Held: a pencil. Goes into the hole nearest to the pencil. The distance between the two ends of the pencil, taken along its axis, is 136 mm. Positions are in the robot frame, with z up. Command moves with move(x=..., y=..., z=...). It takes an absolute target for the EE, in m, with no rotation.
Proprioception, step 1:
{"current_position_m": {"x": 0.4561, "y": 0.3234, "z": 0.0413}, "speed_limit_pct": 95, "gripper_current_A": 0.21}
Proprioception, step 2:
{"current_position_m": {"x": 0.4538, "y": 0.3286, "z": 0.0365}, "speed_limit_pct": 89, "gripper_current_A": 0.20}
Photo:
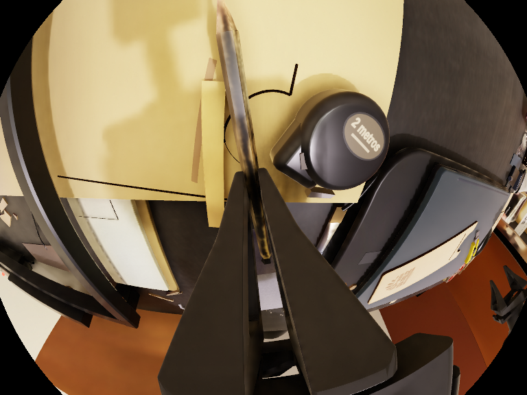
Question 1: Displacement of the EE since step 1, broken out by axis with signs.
{"x": -0.0023, "y": 0.0052, "z": -0.0048}

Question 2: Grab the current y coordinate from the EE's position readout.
0.3286 m

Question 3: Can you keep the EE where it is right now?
move(x=0.4538, y=0.3286, z=0.0365)
